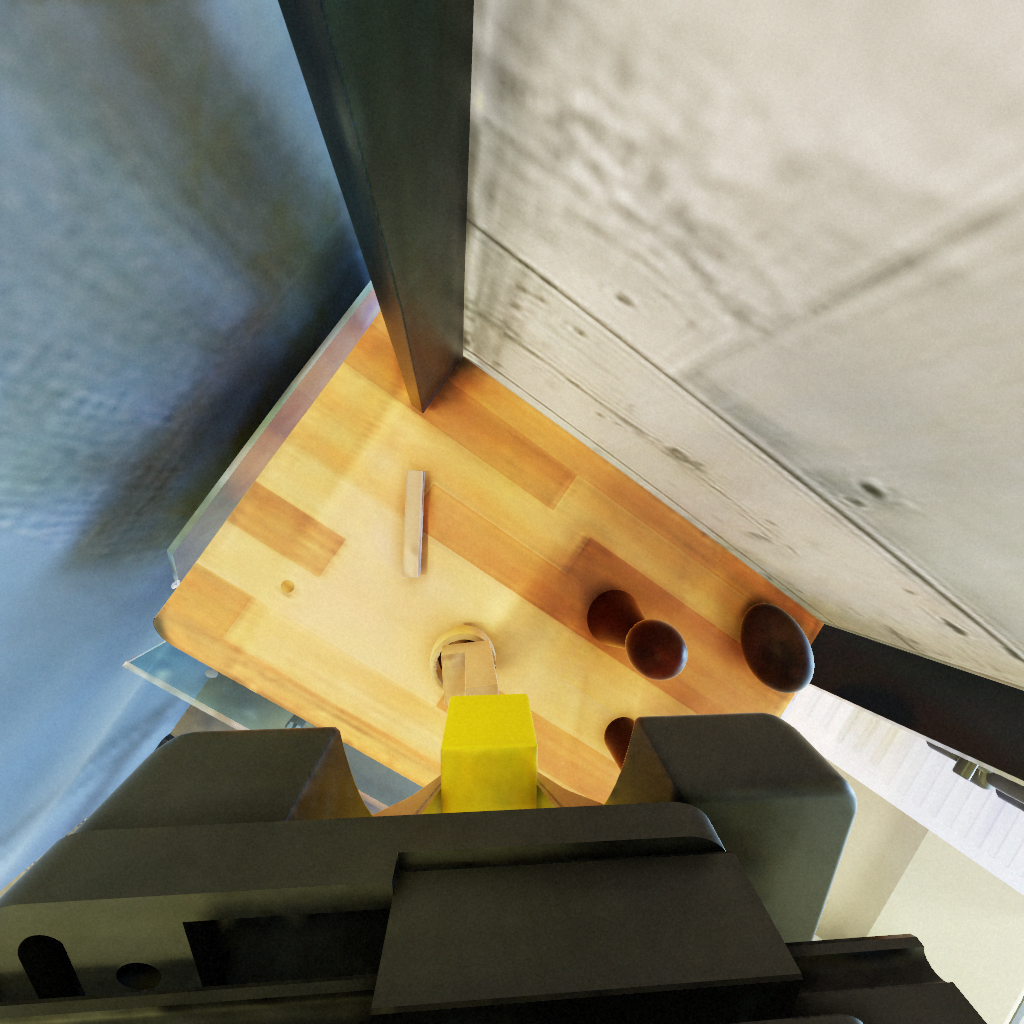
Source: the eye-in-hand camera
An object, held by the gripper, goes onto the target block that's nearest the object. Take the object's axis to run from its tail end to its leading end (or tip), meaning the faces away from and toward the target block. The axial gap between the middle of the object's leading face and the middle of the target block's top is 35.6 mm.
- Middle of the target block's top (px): [483, 716]
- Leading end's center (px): [489, 769]
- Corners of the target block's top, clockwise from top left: [464, 687], [497, 683], [502, 744], [469, 750]
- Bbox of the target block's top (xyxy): [464, 683, 502, 750]
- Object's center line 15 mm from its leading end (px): [489, 803]
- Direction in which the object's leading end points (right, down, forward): [-0.06, -0.08, 0.99]
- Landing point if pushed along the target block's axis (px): [483, 716]
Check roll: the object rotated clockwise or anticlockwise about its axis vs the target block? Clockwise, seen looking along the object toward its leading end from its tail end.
Clockwise
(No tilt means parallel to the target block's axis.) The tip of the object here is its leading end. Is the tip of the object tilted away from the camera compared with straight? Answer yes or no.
no
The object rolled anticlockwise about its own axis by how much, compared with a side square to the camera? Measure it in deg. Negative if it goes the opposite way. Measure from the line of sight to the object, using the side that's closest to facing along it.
0
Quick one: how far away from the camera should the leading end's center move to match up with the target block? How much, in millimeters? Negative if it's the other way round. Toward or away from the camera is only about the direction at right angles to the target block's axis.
0.2
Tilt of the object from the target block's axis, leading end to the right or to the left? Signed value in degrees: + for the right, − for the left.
4
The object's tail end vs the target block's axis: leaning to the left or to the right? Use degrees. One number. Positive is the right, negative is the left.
-4
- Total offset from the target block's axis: 0.3 mm
